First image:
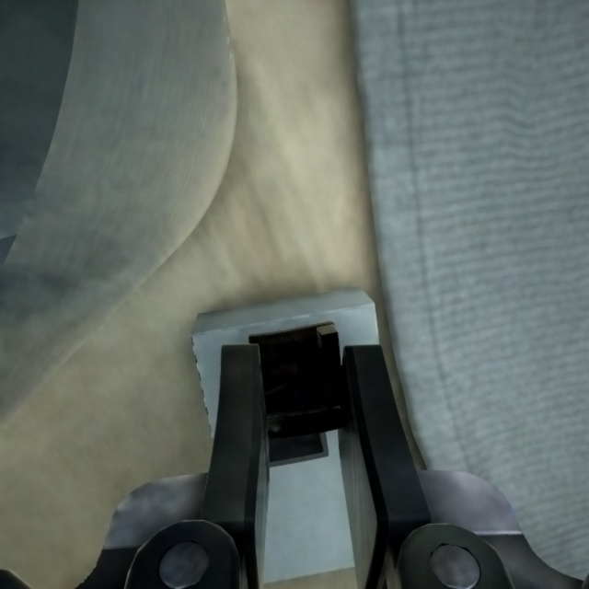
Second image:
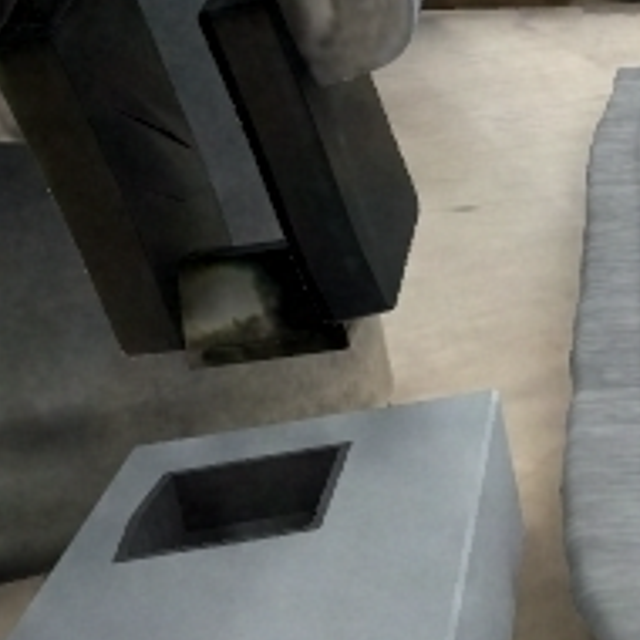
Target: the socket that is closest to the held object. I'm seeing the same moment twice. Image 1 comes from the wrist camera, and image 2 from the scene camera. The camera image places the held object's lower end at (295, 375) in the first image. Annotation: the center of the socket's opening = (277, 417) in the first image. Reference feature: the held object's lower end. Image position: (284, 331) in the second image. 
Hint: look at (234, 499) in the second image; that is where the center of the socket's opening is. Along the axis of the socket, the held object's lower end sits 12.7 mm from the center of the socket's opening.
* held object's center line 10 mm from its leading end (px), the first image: (300, 396)
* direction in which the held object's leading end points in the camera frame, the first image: [-0.10, -0.23, 0.97]
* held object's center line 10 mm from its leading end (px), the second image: (266, 242)
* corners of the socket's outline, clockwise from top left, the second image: (166, 475), (340, 446), (310, 526), (116, 558)
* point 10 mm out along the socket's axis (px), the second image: (212, 408)
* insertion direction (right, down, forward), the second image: [0.13, 0.95, 0.28]
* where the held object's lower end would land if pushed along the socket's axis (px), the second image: (309, 440)
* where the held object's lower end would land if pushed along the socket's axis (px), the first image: (290, 353)

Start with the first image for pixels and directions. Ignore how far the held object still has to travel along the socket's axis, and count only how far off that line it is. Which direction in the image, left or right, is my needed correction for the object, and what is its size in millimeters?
Left, 5.1 mm

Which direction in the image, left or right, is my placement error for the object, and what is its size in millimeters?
Right, 5.1 mm

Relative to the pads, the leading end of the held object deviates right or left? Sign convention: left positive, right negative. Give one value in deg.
4

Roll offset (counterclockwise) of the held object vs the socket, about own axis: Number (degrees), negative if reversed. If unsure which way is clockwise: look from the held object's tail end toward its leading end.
-2

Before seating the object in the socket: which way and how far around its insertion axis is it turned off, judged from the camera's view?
clockwise 2°

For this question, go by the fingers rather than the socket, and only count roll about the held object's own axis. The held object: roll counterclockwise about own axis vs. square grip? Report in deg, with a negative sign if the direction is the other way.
6

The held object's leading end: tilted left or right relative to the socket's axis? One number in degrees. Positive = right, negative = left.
-1

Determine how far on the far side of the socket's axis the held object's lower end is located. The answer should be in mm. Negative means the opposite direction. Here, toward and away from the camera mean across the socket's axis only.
-14.9

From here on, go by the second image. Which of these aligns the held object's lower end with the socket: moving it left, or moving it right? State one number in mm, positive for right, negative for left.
-8.8

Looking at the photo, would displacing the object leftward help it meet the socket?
Yes
